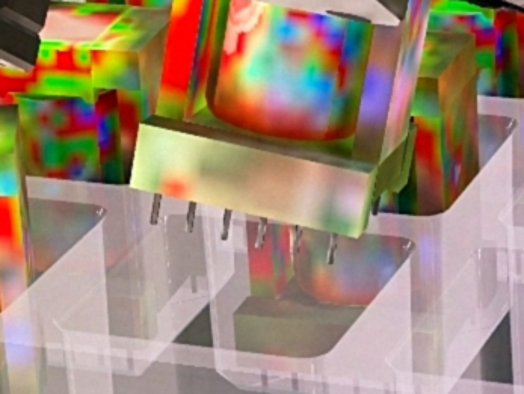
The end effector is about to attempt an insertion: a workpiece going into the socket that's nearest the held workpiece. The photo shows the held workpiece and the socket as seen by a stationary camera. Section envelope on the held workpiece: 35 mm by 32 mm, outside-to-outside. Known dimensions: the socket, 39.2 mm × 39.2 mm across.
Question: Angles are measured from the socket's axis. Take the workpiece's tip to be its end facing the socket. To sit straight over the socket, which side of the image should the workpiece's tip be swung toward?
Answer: Right
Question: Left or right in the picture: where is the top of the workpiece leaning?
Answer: Right
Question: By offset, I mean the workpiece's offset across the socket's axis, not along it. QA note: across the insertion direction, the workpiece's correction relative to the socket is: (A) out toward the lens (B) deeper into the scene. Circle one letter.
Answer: A
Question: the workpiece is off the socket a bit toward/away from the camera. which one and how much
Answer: away, 3.9 mm
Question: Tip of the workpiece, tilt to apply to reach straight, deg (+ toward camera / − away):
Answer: -8°
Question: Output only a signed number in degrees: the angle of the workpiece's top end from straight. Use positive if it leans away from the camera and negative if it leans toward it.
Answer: 8
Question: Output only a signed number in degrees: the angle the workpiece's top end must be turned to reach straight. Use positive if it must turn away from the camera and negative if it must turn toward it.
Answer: -8
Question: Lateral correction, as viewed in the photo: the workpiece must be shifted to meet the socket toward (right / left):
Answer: Left
